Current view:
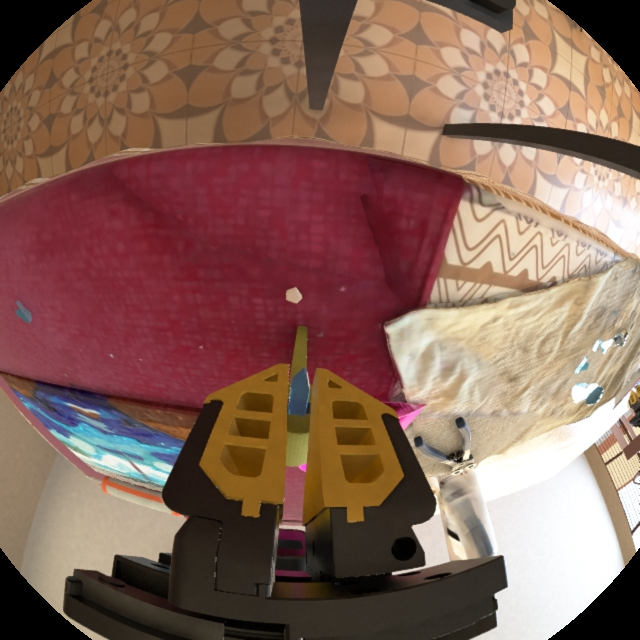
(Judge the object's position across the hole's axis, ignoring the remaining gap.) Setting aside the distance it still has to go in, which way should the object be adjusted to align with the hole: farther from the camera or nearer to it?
Farther
